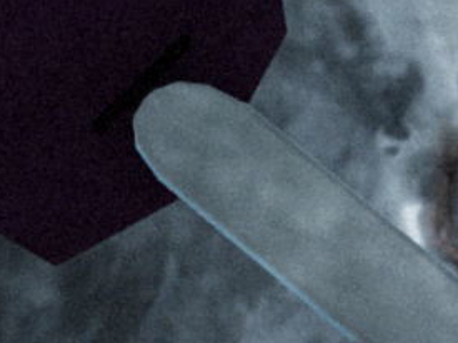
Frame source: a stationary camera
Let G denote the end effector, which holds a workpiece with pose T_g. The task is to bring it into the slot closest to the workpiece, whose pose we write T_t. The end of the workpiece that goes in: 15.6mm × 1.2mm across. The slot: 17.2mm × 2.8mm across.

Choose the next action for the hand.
Roll the workpiece 9 deg anticlockwise, as seen from its rear end. Move the workpiece 1 mm toward the top of the picture and 2 mm toward the viewer. Then guide it straight in.
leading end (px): (151, 96)
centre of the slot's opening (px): (142, 84)
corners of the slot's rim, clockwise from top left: (87, 126), (187, 29), (193, 44), (98, 139)
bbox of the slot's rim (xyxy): [87, 29, 193, 139]
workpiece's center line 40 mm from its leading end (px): (393, 296)
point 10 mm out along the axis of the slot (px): (204, 134)

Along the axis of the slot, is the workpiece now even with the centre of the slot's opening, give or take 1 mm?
yes
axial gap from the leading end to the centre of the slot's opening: 0 mm
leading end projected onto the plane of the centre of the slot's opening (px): (149, 95)
